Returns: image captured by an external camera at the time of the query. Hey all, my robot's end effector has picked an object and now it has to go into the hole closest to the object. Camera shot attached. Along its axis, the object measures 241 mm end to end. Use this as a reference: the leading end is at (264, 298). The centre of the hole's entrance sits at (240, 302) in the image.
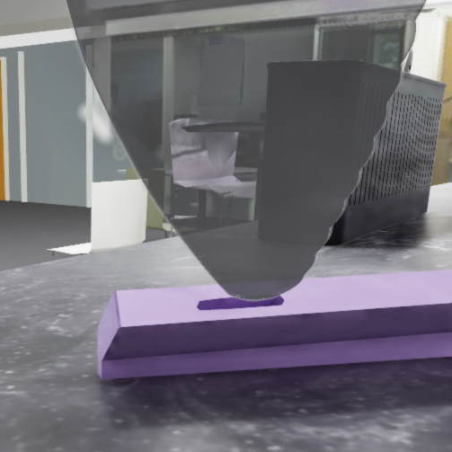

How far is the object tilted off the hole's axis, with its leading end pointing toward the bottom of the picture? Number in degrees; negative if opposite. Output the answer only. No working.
9
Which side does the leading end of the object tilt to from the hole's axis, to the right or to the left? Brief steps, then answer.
Leading end at (264, 298)
50 mm back along its center line: (260, 175)
If it were straight, that would be at (353, 207)
The difference has a component of 81.3 px to the left
At about 4.8 px/mm, that's 81.3 / 4.8 = 16.9 mm
Its back end leans asin(16.9 / 50) = 20° that way, so its leading end points to the right
Final answer: right
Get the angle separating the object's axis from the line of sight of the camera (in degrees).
30
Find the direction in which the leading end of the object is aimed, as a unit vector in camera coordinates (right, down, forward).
[0.20, 0.50, 0.84]
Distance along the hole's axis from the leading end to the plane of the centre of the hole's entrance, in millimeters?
3.2 mm
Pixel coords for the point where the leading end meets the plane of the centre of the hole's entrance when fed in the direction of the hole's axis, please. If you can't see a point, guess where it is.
(259, 302)
